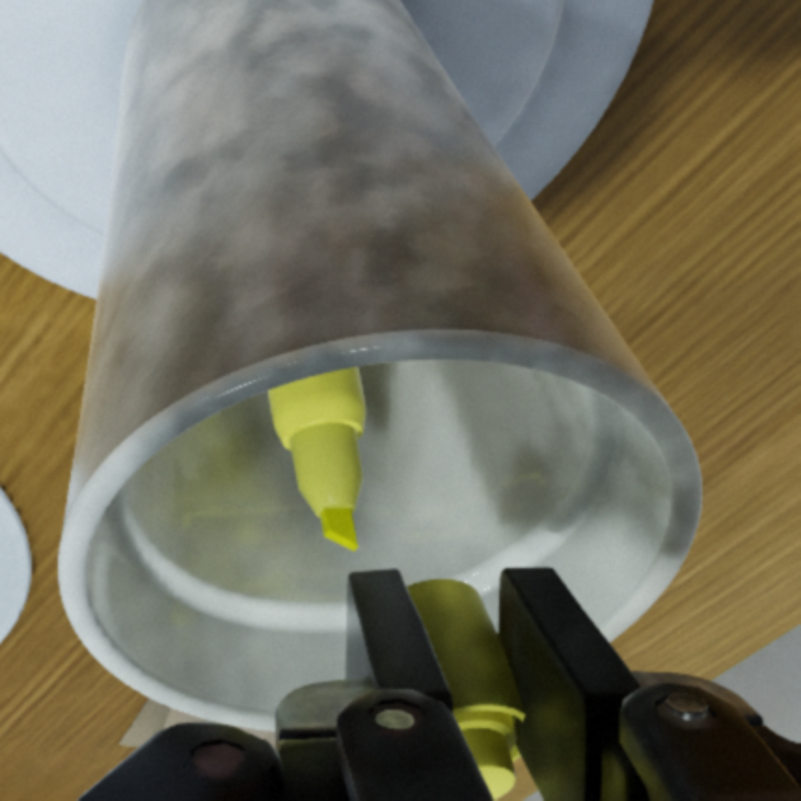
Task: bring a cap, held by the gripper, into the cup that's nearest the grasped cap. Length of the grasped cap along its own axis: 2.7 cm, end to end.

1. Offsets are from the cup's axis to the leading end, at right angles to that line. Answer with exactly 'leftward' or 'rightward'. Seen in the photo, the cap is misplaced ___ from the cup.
rightward

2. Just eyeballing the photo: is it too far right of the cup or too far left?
It's too far right.

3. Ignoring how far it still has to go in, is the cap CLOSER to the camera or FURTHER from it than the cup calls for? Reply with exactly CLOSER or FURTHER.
FURTHER

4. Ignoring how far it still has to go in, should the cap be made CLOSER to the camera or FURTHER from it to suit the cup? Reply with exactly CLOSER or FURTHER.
CLOSER
